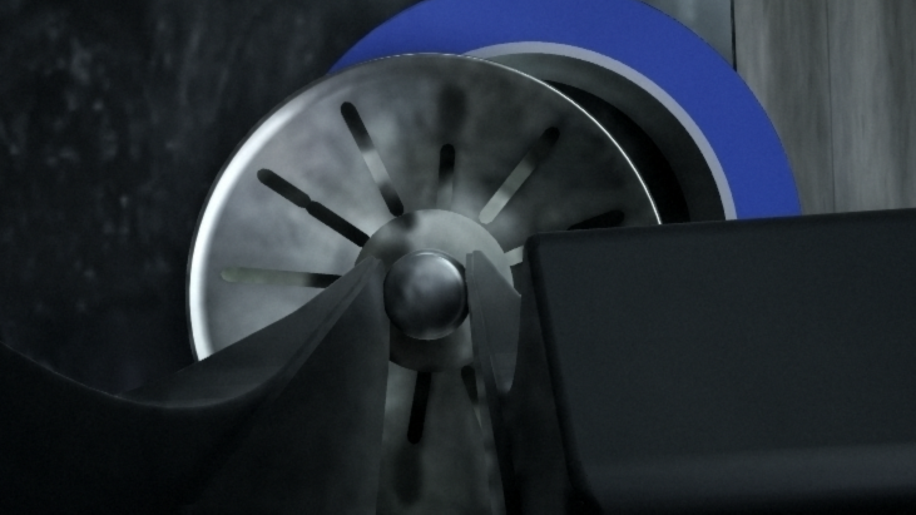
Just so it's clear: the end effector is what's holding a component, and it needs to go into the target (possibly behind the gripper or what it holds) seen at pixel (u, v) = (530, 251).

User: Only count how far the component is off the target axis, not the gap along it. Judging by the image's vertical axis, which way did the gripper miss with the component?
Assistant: Down
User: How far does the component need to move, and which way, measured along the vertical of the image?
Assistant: 7 mm toward the top
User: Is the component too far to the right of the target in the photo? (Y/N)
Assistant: N
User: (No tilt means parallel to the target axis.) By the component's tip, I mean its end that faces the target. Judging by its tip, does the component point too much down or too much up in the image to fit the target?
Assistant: up
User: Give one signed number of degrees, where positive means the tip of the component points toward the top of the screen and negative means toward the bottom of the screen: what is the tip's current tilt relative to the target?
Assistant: 3
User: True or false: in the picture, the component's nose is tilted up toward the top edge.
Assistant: True
